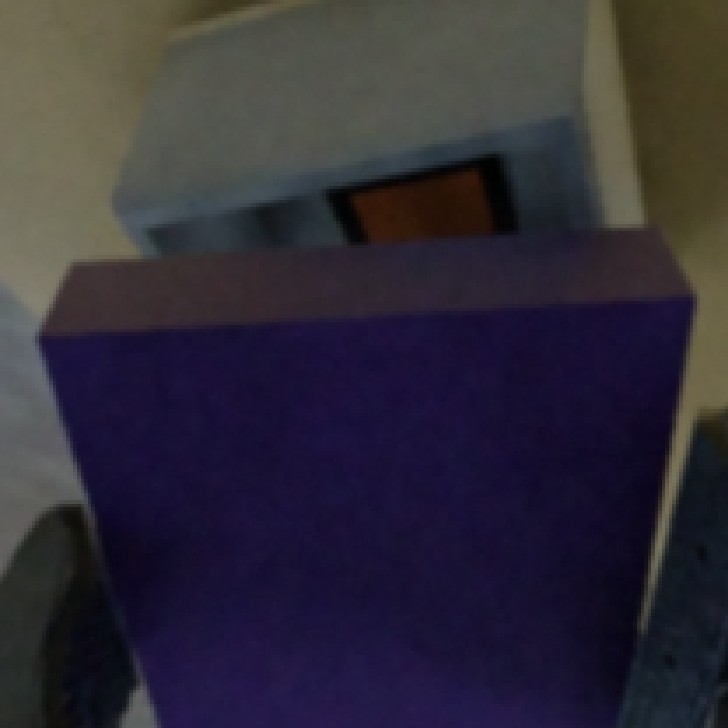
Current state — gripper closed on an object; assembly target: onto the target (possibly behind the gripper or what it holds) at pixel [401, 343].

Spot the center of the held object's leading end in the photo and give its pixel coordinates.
(377, 484)
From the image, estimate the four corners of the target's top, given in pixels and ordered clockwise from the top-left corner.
(106, 212), (579, 105), (646, 452), (294, 486)
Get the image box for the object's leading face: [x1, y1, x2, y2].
[69, 223, 661, 666]
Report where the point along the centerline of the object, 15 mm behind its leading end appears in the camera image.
(378, 556)
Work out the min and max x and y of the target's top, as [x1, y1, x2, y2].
[106, 105, 646, 486]
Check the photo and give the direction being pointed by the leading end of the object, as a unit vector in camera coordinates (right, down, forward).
[0.01, -0.69, 0.72]
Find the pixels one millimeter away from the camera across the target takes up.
5.2
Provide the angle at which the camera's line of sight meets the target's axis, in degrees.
48 degrees
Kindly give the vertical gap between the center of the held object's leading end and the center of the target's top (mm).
18.0 mm
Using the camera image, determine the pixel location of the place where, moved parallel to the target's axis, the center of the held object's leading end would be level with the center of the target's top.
(395, 380)
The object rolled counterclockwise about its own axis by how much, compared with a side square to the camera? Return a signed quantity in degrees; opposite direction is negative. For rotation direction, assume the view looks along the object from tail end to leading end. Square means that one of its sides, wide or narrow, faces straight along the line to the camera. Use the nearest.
3
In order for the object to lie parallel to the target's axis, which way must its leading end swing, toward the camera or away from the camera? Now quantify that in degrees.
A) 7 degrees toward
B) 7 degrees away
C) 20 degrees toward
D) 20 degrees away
C
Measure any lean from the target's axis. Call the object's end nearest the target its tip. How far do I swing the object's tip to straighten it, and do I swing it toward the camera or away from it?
20°, toward the camera
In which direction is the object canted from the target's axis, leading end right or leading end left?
Left
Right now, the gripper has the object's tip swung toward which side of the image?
Left
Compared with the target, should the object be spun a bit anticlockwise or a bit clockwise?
anticlockwise
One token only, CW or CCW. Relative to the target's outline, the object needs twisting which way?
CCW
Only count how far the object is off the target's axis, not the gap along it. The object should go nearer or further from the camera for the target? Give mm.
Nearer, 7.6 mm.
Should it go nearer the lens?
Yes
